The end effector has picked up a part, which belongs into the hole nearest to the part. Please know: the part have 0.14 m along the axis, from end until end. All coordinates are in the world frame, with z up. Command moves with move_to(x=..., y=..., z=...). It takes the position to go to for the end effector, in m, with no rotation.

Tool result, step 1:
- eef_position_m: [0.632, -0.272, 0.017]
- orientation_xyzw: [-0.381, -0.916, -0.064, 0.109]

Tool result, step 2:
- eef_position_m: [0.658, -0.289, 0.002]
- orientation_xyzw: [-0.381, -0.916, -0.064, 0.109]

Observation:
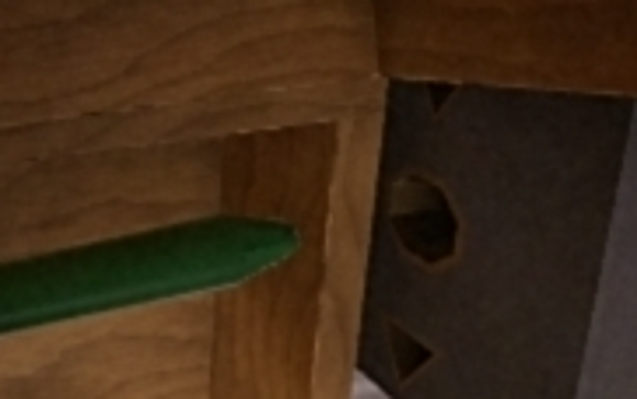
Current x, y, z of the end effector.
[0.658, -0.289, 0.002]
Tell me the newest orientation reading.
[-0.381, -0.916, -0.064, 0.109]
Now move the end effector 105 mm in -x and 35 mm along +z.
move_to(x=0.553, y=-0.289, z=0.037)
